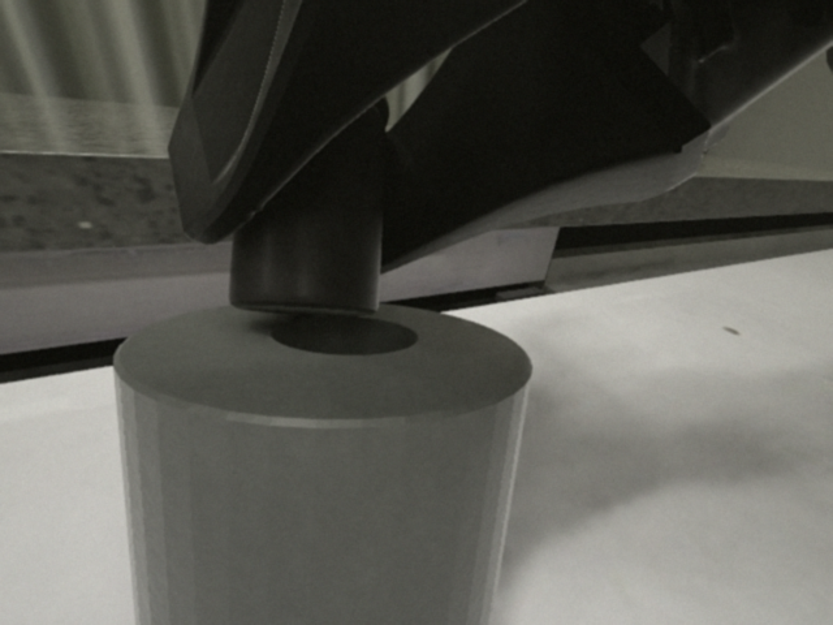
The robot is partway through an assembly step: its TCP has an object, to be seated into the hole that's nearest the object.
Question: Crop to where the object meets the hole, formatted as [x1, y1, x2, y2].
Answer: [180, 30, 570, 420]
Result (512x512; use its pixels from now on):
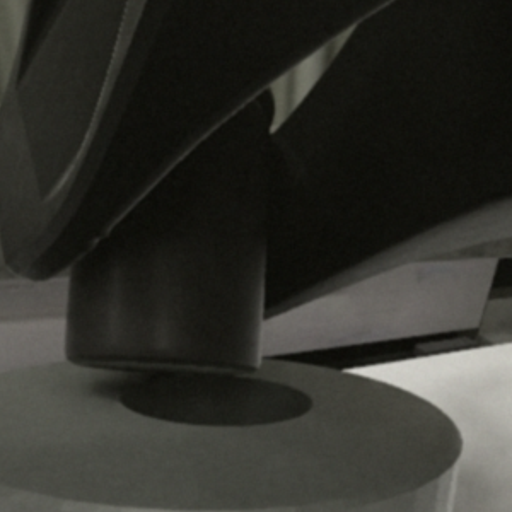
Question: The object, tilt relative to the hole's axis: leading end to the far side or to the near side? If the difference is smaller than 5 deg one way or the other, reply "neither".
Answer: near side
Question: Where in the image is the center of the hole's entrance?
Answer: [219, 395]
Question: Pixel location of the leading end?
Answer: [167, 369]
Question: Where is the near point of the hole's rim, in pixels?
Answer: [225, 426]
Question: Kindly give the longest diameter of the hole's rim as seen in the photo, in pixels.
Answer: 193 px
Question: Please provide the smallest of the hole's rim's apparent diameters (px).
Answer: 51 px
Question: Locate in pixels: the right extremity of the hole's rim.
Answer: [310, 398]
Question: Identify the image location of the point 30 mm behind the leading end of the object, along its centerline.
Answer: [178, 177]
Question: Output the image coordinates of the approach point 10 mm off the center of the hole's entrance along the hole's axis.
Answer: [223, 330]
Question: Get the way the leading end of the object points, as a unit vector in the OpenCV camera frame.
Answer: [-0.04, 1.00, -0.07]
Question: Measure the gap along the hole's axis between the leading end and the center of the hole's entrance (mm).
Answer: 3.4 mm
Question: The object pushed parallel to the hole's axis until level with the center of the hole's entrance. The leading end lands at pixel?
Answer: [166, 391]
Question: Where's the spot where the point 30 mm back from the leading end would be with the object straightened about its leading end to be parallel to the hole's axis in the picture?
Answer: [173, 157]
